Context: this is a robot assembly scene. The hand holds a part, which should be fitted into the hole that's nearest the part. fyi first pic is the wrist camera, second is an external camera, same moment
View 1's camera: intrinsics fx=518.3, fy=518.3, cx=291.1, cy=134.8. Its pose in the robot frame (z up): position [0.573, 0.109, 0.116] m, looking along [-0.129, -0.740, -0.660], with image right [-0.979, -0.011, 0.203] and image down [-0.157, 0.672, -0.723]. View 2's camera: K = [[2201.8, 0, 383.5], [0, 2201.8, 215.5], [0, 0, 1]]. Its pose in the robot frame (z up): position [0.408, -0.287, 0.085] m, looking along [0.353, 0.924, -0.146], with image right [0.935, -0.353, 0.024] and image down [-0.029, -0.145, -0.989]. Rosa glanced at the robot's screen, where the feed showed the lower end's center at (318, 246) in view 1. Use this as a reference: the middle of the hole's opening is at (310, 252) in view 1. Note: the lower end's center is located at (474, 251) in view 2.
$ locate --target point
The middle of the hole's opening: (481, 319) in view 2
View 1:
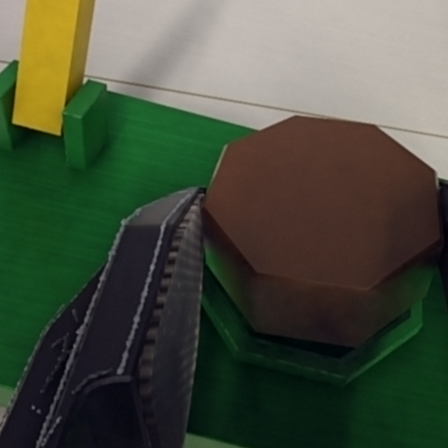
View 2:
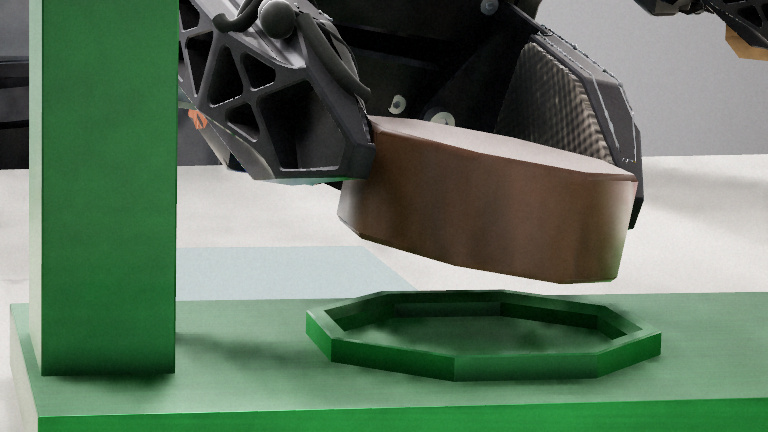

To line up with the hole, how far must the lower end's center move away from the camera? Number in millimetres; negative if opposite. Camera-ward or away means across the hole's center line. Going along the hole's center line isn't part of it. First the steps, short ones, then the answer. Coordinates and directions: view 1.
View 1: lower end at (318, 246), hole at (310, 252)
View 2: lower end at (474, 251), hole at (481, 319)
Let g be the gap along the axis, d the offset away from view 1's camera, and s the offset to the right in view 1
s ≈ 1.1 mm
In view 1 it looks 1.9 mm out along the axis: 0.61 g + 0.8 d - 0.01 s = 1.9
In view 2 it looks 11.3 mm out along the axis: 0.98 g - 0.19 d - 0.01 s = 11.3
Solving: g = 10.5 mm, d = -5.6 mm
So: 5.6
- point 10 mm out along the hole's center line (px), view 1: (320, 226)
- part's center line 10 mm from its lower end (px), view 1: (321, 214)
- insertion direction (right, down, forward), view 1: [-0.20, 0.72, 0.66]
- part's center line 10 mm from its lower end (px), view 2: (486, 192)
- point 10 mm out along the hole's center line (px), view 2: (483, 259)
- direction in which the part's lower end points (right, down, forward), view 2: [-0.20, 0.97, 0.12]
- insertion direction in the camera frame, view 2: [-0.02, 0.99, 0.15]
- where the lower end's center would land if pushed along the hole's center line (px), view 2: (472, 313)
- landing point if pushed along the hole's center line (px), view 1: (307, 272)
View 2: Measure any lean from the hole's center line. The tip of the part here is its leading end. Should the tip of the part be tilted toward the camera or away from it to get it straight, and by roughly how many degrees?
Away from the camera, 2°
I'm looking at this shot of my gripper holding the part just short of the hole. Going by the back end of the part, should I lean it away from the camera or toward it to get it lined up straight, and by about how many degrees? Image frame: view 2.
Toward the camera, 2°
